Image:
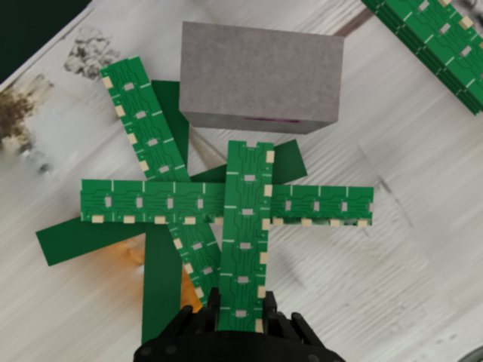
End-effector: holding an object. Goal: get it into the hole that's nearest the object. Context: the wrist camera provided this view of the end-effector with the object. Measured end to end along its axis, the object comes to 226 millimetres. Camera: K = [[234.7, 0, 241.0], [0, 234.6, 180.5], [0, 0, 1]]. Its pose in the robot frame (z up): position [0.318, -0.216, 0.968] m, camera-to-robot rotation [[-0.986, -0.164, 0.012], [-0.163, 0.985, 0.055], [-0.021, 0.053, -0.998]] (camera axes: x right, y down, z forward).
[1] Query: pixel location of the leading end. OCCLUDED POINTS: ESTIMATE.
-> (251, 141)
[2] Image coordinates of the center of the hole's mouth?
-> (272, 120)
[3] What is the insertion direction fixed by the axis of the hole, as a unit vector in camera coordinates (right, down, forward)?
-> [0.06, -1.00, -0.05]
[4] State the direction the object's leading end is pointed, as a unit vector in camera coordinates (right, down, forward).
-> [0.06, -1.00, 0.01]
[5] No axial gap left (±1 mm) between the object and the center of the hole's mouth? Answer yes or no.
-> No
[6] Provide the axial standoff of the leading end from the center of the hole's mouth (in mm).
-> 12 mm
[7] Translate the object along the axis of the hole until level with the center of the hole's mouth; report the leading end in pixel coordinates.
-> (252, 123)
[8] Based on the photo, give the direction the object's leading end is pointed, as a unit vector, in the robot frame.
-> [0.11, -0.99, -0.06]
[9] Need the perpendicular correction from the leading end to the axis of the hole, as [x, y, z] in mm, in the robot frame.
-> [-11.4, -1.2, 15.4]
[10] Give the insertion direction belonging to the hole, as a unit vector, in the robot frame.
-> [0.11, -0.99, 0.00]
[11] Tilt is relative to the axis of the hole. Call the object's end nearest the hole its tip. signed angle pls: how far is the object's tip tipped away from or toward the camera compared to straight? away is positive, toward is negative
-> +3°
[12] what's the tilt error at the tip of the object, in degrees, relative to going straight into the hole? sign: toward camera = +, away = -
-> -3°
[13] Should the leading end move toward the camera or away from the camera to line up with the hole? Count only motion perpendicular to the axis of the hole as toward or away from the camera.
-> Toward
